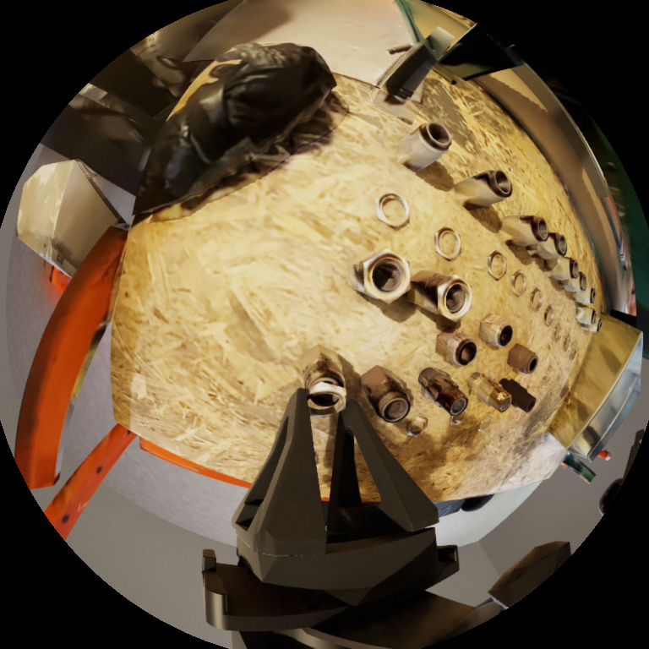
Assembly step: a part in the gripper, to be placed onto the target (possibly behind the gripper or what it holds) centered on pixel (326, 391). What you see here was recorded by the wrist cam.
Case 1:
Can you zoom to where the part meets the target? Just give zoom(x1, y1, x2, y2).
zoom(280, 360, 380, 460)
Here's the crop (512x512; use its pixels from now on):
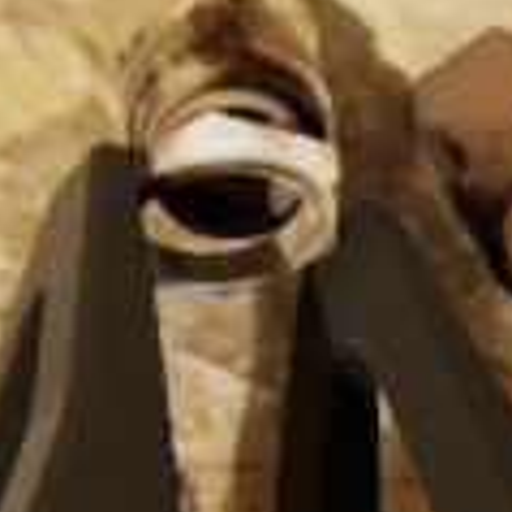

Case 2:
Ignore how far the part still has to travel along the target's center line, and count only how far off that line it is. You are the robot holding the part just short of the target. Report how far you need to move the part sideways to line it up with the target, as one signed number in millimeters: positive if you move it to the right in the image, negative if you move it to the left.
+3 mm

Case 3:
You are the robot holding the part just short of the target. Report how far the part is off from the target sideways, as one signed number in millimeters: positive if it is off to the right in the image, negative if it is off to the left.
-3 mm

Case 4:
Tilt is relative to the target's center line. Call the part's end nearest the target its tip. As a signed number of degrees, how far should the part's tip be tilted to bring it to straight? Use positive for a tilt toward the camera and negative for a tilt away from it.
-19°

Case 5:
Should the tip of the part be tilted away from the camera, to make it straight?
Yes
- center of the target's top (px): [238, 164]
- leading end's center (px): [217, 201]
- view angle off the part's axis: 52°
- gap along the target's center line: 8 mm
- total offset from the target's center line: 3 mm
